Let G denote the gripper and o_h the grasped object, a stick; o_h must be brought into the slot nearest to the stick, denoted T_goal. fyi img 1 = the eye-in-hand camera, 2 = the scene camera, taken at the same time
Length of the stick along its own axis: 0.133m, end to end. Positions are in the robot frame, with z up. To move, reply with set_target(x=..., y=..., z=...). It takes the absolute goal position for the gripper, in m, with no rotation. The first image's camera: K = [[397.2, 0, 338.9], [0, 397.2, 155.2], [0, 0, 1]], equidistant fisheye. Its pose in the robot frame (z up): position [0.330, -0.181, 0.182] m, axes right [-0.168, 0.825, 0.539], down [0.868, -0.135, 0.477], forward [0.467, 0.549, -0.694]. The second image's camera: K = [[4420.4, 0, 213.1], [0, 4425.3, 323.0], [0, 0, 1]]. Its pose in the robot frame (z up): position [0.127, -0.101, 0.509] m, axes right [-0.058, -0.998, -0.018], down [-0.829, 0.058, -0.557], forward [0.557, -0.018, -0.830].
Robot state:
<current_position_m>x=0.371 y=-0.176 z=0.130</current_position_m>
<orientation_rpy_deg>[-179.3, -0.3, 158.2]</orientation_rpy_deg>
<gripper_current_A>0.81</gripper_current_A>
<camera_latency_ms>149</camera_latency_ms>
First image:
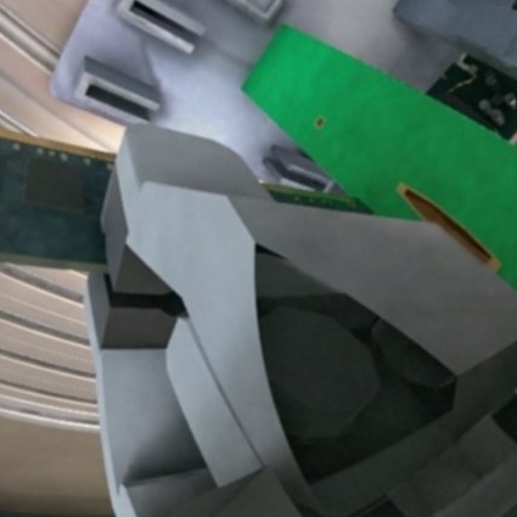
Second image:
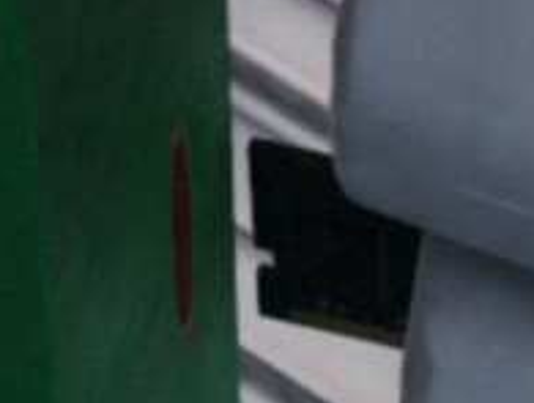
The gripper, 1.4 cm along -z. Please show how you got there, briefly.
Now at x=0.371 y=-0.176 z=0.130
Move by x=0.000 y=0.000 z=-0.014
x: 0.371 + 0.000 = 0.371
y: -0.176 + 0.000 = -0.176
z: 0.130 - 0.014 = 0.116
So: set_target(x=0.371, y=-0.176, z=0.116)
